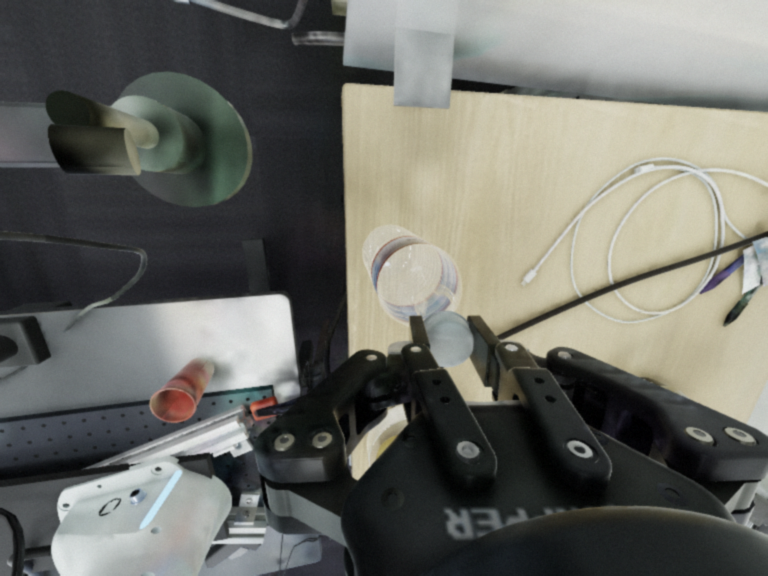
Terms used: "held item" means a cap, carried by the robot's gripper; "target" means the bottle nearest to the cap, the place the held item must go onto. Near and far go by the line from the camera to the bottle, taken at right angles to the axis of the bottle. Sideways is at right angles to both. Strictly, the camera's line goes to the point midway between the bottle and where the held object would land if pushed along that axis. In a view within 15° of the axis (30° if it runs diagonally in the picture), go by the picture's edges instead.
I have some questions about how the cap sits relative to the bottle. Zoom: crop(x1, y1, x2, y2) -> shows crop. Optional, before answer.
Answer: crop(380, 270, 480, 370)
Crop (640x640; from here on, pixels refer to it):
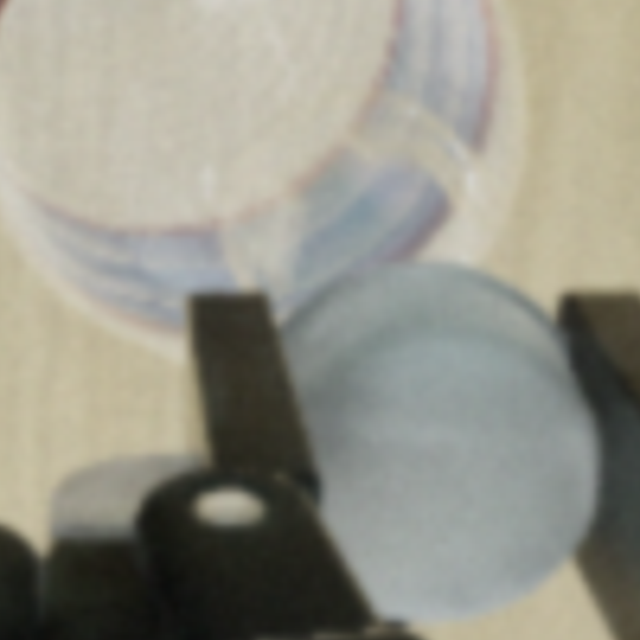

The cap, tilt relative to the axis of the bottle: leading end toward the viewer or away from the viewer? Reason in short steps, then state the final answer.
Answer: Leading end at (412, 415)
10 mm back along its center line: (433, 471)
If it were straight, that would be at (454, 471)
The difference has a component of 11.8 px toward the viewer
At about 10.4 px/mm, that's 11.8 / 10.4 = 1.1 mm
Its rear end leans asin(1.1 / 10) = 6° that way, so its leading end points away from the viewer
=> away

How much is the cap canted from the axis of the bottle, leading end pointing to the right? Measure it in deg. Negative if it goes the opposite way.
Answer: 7

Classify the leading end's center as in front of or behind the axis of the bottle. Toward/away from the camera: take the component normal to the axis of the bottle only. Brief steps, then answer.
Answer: Leading end at (412, 415), bottle at (388, 259)
Gap along the axis ≈ 17.3 mm
Pushed straight on, it lands at (349, 332)
Its miss has a component of 33.0 px away from the viewer
Scale that way ≈ 9.32 px/mm
Offset = 33.0 / 9.32 = 3.5 mm
=> behind
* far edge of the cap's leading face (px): (506, 534)
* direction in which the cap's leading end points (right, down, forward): [0.02, -0.30, 0.95]
